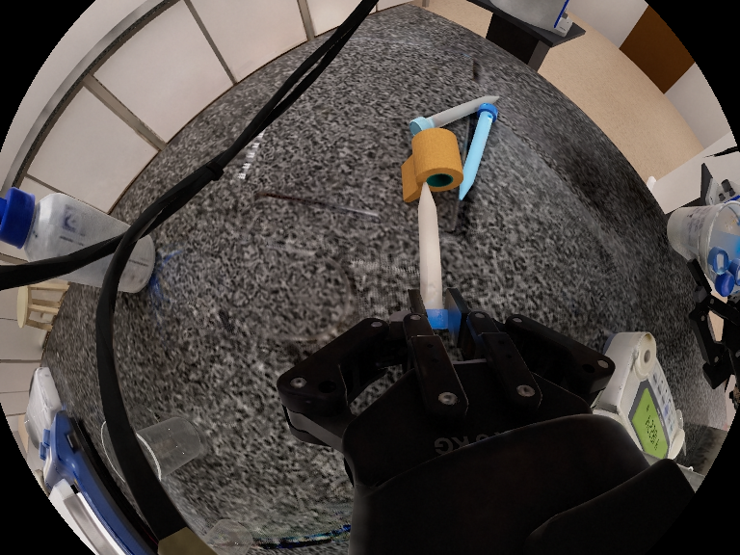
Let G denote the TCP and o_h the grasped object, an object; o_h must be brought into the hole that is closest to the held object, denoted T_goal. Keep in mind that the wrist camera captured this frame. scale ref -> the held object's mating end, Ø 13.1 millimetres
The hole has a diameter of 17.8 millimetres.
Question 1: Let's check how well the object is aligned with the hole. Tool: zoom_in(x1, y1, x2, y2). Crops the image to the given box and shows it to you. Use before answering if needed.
zoom_in(380, 150, 480, 250)
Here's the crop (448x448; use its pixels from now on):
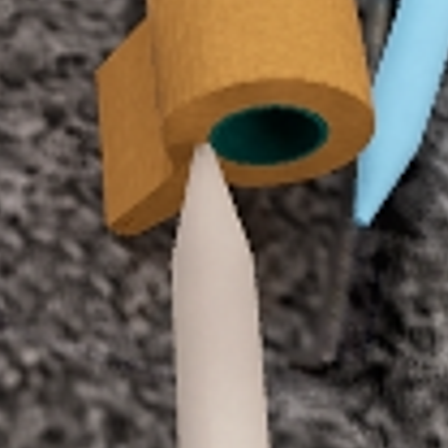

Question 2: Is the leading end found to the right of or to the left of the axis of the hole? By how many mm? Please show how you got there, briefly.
Leading end at [203, 149], hole at [268, 136]
Gap along the axis ≈ 1.8 mm
Pushed straight in, it lands at [202, 139]
Its miss has a component of 66.4 px left
Scale that way ≈ 5.9 px/mm
Offset = 66.4 / 5.9 = 11.3 mm
Final answer: 11.3 mm left
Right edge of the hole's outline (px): [322, 132]
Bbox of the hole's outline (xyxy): [215, 108, 321, 162]
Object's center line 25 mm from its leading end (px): [213, 279]
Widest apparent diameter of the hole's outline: 106 px
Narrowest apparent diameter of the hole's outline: 52 px
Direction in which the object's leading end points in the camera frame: [0.02, -0.97, 0.25]
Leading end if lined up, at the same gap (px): [270, 145]
